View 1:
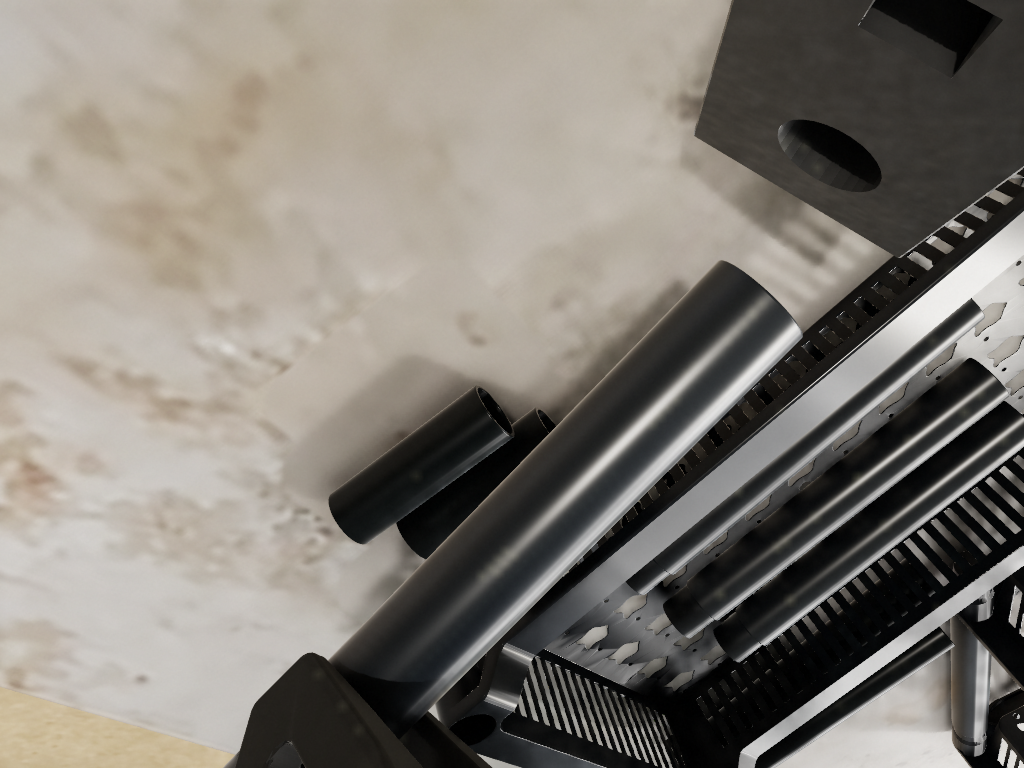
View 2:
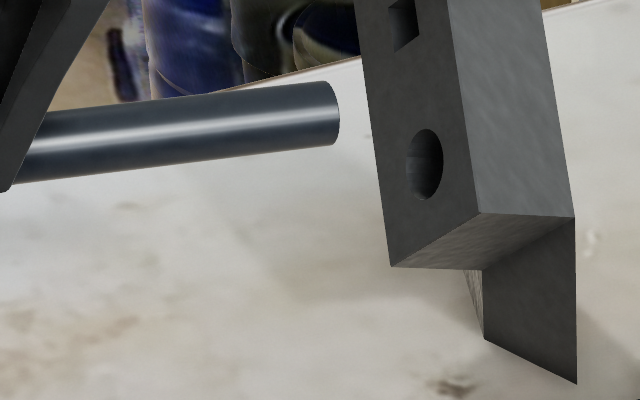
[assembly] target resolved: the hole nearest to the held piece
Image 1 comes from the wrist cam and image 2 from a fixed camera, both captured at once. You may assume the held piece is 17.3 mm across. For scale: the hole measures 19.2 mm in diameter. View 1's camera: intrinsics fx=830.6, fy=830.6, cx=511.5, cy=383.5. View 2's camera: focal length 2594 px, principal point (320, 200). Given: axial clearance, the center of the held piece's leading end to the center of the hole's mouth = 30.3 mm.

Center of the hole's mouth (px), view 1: (828, 157)
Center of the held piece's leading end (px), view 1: (760, 298)
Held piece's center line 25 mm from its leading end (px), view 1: (645, 413)
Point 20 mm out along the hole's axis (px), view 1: (763, 253)
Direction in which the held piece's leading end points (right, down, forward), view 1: [0.69, -0.72, -0.10]
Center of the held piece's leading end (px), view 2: (327, 112)
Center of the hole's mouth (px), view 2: (424, 164)
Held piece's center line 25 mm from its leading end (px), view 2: (238, 123)
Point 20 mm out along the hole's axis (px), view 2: (360, 160)
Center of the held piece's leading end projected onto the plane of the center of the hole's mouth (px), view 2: (424, 119)
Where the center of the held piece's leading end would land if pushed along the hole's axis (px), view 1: (867, 138)

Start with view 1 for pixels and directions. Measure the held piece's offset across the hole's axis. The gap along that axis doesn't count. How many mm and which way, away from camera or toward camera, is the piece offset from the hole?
11.5 mm toward the camera.

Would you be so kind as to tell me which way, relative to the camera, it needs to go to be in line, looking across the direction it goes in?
Away from the camera

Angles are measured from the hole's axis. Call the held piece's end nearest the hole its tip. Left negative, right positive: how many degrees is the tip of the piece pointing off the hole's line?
11°

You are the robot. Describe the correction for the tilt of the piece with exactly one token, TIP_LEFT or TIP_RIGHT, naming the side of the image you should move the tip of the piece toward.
TIP_LEFT

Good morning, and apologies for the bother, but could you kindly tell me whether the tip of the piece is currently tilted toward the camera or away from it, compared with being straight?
Toward

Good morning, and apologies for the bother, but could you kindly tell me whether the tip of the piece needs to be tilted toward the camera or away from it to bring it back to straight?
Away

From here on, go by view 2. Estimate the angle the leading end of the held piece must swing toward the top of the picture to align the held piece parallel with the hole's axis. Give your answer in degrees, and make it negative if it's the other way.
-10
